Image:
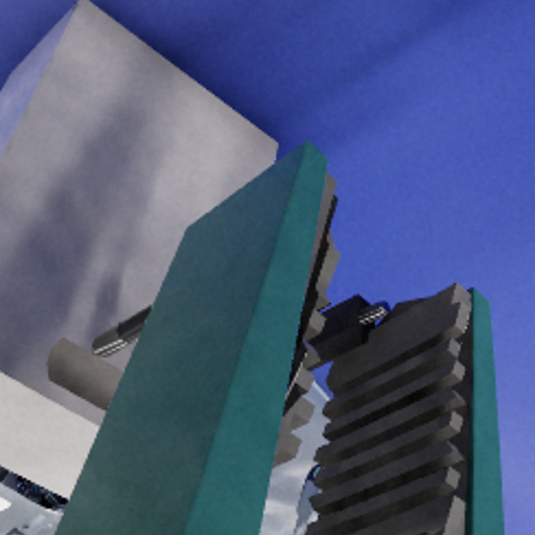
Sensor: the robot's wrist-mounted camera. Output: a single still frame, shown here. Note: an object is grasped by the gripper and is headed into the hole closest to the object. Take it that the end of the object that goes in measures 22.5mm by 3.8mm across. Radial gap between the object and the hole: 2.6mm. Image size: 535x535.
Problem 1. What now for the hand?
Twist the object 6° counterclockwise, as seen from its tail end. Shift the object 4 mm towards the camera. Then push it straight in.
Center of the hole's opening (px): (115, 391)
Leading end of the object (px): (139, 378)
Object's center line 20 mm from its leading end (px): (210, 341)
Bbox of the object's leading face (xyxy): [88, 339, 188, 416]
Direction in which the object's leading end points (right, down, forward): [-0.68, 0.51, 0.53]
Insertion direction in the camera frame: [-0.67, 0.51, 0.54]
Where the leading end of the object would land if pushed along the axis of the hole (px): (131, 383)
